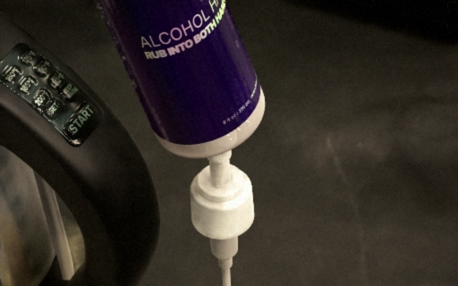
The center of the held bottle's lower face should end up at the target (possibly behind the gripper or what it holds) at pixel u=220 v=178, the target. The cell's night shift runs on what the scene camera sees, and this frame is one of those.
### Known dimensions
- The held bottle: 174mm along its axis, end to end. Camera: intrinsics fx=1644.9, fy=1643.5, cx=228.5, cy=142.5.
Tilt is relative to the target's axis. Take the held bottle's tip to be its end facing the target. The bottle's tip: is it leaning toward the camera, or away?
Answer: toward
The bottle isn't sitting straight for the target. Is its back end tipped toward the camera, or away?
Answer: Away
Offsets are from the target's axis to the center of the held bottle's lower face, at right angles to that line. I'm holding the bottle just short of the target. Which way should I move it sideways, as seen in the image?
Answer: Right.
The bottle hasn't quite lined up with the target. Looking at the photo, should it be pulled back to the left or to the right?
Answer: It should be pulled back to the right.
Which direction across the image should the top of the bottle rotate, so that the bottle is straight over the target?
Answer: Right
